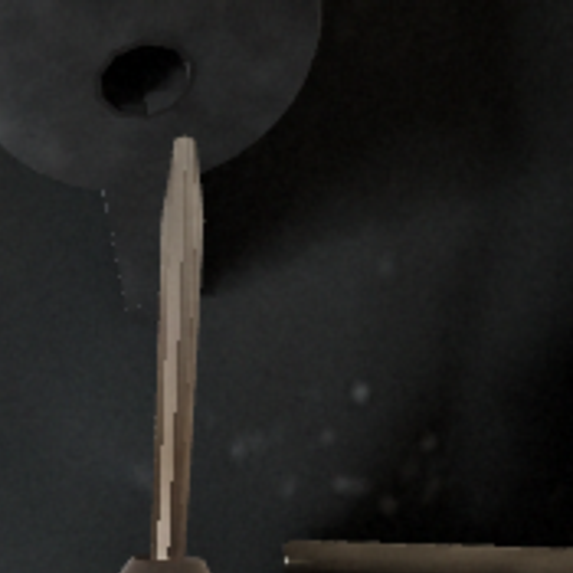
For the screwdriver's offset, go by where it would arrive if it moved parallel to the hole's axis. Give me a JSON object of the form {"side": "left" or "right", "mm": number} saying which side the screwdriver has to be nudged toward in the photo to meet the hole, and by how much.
{"side": "left", "mm": 3}
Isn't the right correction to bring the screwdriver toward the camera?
Yes
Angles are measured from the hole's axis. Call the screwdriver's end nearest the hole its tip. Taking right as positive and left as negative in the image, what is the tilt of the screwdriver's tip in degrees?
11°
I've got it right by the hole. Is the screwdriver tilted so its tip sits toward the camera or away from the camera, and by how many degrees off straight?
Tip toward the camera, 8°
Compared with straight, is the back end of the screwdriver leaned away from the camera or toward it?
Away from the camera
